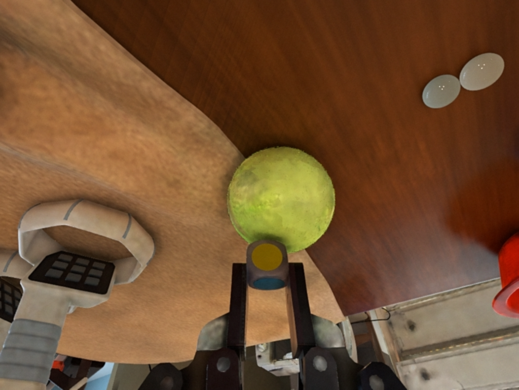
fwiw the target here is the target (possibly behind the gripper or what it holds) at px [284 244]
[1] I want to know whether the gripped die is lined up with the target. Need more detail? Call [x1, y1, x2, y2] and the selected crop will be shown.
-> [200, 180, 320, 300]
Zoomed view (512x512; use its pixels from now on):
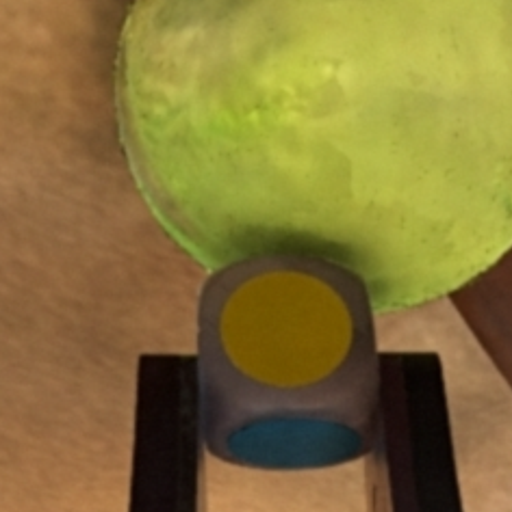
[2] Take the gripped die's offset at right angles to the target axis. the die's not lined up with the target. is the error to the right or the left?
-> to the left
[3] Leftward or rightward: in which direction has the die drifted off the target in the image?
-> Leftward
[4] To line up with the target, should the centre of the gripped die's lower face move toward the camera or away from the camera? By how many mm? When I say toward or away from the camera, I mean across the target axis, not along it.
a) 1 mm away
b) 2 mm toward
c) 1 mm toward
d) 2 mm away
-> d
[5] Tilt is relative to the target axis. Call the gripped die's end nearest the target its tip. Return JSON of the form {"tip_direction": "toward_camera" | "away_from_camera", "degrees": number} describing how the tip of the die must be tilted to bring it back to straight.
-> {"tip_direction": "away_from_camera", "degrees": 5}
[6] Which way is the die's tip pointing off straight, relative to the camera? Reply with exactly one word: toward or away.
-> toward
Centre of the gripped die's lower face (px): (282, 290)
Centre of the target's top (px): (360, 276)
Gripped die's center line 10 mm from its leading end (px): (285, 366)
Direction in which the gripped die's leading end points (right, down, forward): [-0.02, -0.77, 0.63]
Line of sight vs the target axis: 56°
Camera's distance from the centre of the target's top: 15.2 cm
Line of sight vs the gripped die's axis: 61°
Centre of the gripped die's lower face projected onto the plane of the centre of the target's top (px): (281, 272)
